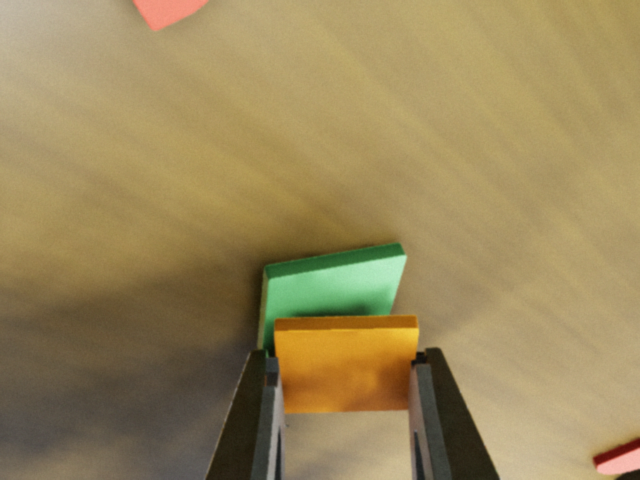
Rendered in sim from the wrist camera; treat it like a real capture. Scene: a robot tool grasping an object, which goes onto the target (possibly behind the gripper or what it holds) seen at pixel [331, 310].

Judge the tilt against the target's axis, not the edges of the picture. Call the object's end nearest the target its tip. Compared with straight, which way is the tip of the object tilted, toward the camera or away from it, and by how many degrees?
Away from the camera, 10°
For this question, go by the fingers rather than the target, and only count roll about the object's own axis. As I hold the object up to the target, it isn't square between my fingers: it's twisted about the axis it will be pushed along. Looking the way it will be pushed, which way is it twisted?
Clockwise
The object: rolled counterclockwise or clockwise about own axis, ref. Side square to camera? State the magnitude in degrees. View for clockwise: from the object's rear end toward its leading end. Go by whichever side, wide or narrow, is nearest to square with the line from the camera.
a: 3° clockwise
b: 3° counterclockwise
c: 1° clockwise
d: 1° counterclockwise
a
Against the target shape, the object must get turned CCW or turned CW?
CW
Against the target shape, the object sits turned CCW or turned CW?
CCW
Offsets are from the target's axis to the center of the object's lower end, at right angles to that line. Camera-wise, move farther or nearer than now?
Nearer
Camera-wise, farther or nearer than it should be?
Farther
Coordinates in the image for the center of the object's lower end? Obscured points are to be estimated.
[344, 359]
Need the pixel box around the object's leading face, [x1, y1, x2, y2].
[274, 314, 417, 399]
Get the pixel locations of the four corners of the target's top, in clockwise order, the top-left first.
[268, 280], [408, 255], [383, 336], [260, 362]
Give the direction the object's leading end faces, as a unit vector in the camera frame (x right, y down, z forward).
[-0.02, -0.70, 0.72]
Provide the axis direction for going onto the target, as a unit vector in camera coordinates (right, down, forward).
[-0.30, -0.74, 0.60]
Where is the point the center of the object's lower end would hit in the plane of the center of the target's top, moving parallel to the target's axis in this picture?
[335, 334]
